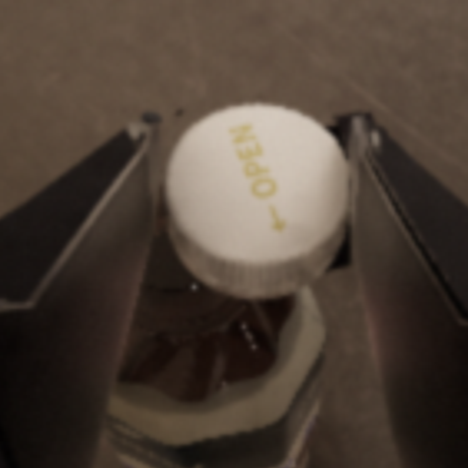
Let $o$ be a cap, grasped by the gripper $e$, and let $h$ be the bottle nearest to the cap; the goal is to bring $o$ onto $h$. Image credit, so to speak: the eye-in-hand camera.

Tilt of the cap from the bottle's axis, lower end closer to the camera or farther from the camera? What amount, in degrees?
6° farther

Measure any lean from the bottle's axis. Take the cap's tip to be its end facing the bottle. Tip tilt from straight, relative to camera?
6° away from the camera.

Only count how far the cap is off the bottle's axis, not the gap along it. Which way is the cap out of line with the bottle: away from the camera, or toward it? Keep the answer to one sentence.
It is out of line toward the camera.

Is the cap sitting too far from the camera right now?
No

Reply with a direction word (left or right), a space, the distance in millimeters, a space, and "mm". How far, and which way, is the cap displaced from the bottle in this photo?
right 15 mm

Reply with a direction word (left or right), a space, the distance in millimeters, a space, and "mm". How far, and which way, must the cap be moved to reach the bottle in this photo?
left 15 mm
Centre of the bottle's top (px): [172, 234]
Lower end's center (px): [257, 220]
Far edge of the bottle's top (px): [169, 181]
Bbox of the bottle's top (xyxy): [108, 181, 237, 290]
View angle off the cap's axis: 26°
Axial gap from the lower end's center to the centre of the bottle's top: 11 mm
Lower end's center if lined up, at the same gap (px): [166, 201]
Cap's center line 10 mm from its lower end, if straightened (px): [256, 188]
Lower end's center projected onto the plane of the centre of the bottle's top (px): [257, 251]
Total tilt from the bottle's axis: 6°
